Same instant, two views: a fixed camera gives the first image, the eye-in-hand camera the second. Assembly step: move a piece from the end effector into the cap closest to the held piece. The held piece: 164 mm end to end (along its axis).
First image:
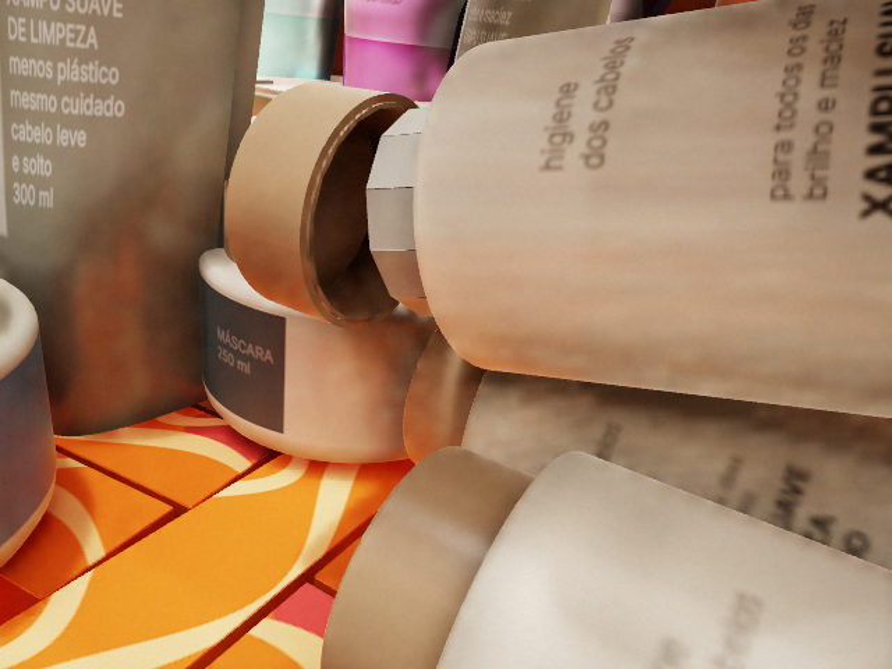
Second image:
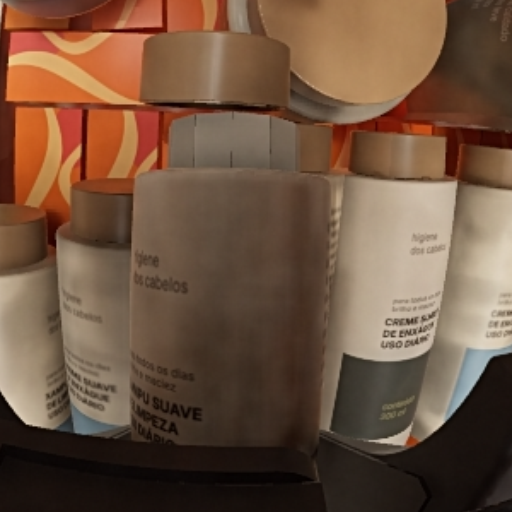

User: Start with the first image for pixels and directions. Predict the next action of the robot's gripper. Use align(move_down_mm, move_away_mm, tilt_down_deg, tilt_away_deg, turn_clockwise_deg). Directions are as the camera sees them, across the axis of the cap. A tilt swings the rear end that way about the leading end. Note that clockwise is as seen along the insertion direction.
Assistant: align(2.8, -5.7, 12, 4, 0)
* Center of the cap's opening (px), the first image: [382, 217]
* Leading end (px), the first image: [428, 213]
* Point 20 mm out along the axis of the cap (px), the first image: [472, 240]
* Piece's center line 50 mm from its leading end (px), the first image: [690, 210]
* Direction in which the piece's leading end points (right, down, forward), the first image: [-0.85, -0.08, 0.52]
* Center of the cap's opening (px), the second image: [214, 106]
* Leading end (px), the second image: [234, 128]
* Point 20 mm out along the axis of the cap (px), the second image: [211, 172]
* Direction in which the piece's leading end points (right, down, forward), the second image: [0.03, -0.99, 0.16]
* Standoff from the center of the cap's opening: 6 mm
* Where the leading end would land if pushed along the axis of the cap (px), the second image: [235, 107]
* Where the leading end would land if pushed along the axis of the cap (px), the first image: [401, 207]
